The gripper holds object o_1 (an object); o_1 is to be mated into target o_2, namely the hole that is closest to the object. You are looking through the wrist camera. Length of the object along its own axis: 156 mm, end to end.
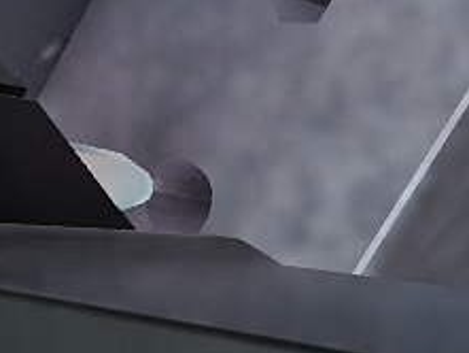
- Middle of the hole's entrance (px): (178, 197)
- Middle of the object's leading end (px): (141, 186)
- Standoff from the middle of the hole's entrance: 4.5 mm
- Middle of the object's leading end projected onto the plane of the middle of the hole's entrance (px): (164, 191)

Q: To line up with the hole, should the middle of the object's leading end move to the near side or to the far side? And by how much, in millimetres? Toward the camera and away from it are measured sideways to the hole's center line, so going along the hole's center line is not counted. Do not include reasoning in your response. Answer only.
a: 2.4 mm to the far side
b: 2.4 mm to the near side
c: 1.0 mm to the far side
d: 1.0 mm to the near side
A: b

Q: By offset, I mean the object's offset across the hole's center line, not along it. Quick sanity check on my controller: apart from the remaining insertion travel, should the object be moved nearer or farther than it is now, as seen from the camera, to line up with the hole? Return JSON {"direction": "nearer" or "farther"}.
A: {"direction": "nearer"}
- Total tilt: 2°
